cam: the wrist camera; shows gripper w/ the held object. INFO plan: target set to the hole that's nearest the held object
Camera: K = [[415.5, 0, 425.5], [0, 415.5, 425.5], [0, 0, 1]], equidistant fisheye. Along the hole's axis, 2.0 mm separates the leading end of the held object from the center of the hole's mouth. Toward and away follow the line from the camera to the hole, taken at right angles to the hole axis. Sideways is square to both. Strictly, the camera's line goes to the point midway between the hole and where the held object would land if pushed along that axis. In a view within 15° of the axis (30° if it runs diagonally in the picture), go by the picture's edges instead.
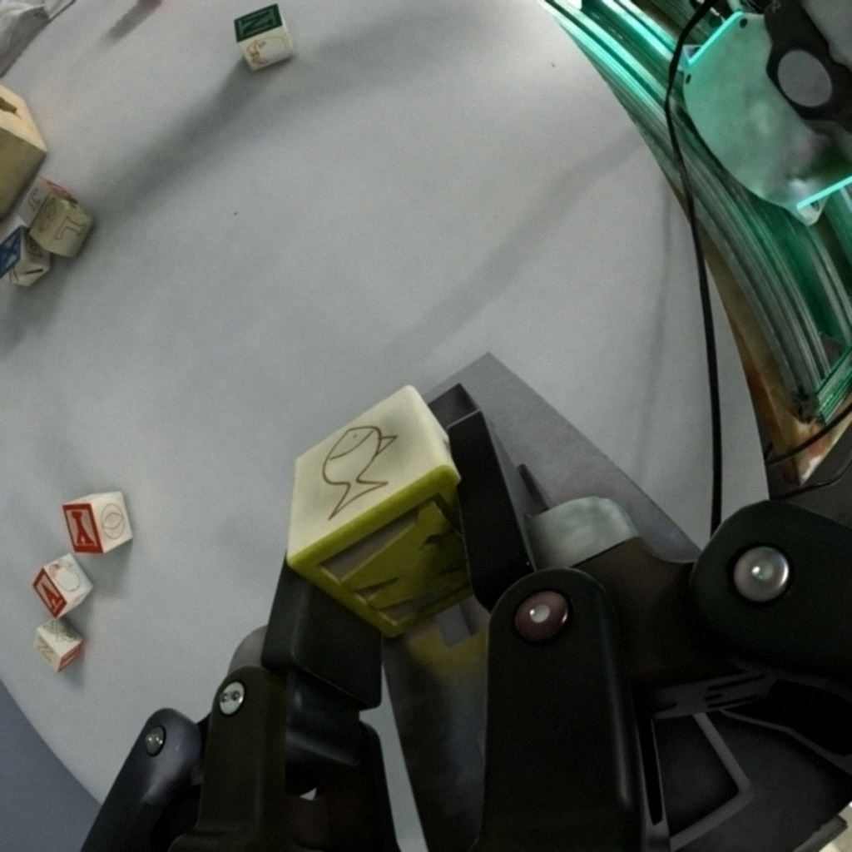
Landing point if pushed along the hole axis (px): (441, 557)
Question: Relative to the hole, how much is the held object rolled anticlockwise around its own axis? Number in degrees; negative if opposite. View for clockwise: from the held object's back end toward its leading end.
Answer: -1.1
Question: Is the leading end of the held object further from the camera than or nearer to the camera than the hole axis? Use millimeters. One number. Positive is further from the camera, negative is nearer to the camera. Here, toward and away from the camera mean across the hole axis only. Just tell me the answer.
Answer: 7
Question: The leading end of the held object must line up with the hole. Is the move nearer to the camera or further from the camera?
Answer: Nearer
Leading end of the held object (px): (437, 552)
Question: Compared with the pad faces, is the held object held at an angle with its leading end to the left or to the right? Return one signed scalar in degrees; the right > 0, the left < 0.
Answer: -0.8
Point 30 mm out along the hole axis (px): (413, 450)
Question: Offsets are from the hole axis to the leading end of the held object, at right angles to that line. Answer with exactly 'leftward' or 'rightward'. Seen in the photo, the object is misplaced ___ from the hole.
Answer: leftward
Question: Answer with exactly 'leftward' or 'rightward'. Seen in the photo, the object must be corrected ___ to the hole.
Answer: rightward
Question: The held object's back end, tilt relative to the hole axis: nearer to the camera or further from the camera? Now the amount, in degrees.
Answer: 0.6° further
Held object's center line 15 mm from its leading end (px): (399, 511)
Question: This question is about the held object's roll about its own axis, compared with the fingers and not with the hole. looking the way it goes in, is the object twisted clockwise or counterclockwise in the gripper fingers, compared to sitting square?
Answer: counterclockwise
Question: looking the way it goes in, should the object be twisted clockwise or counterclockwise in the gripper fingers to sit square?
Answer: clockwise
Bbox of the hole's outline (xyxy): [410, 462, 596, 649]
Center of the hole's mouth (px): (490, 547)
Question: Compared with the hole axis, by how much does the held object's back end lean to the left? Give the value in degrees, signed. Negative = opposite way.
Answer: -1.2
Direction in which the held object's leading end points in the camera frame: [0.50, 0.71, 0.50]
